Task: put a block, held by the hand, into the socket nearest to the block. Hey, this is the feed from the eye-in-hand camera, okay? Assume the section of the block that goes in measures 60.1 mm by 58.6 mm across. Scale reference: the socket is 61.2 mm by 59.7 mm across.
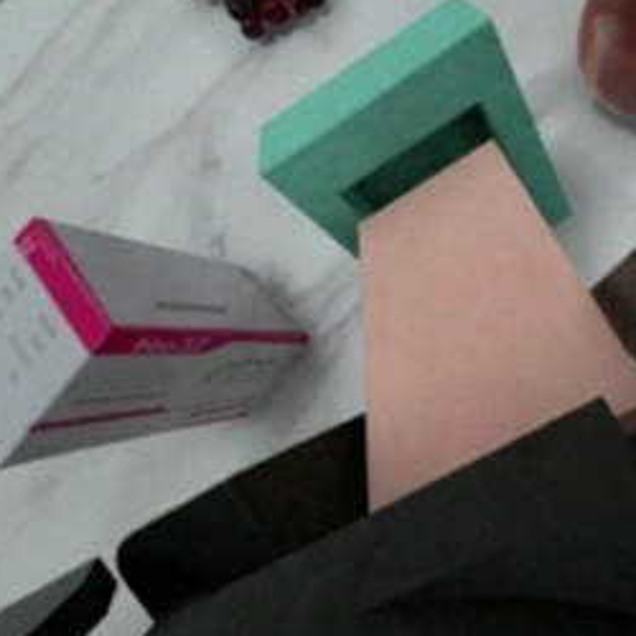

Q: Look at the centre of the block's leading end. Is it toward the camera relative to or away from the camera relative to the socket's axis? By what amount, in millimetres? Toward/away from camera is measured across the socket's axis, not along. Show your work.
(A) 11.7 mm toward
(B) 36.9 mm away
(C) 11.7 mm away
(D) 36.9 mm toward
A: Leading end at (462, 230), socket at (447, 200)
Gap along the axis ≈ 7.3 mm
Pushed straight in, it lands at (457, 219)
Its miss has a component of 21.5 px away from the camera
Scale that way ≈ 1.84 px/mm
Offset = 21.5 / 1.84 = 11.7 mm
=> C
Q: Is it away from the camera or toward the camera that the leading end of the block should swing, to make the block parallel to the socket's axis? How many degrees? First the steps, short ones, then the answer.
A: If it were straight, the block would be seen about 44° from end-on
It's seen about 39° from end-on
Its back end leans 44 - 39 = 5° toward the camera, so its leading end points away from the camera
=> 5° toward
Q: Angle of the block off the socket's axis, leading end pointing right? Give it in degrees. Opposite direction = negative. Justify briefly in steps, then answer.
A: Leading end at (462, 230)
50 mm back along its center line: (496, 323)
If it were straight, that would be at (511, 324)
The difference has a component of 13.1 px left
At about 3.1 px/mm, that's 13.1 / 3.1 = 4.2 mm
Its back end leans asin(4.2 / 50) = 5° that way, so its leading end points right
=> +5
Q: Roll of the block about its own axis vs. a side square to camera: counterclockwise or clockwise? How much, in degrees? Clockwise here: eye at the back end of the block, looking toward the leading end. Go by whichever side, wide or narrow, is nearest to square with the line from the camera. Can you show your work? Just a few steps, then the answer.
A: Across its leading end, its midline runs from (402, 267) to (526, 191)
Square to the camera, that would run from (393, 255) to (531, 205)
So it's rolled about 15° counterclockwise
=> 15° counterclockwise
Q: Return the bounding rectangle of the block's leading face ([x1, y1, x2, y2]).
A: [357, 136, 552, 302]
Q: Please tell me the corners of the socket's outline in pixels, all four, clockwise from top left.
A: (337, 193), (481, 98), (535, 205), (422, 277)
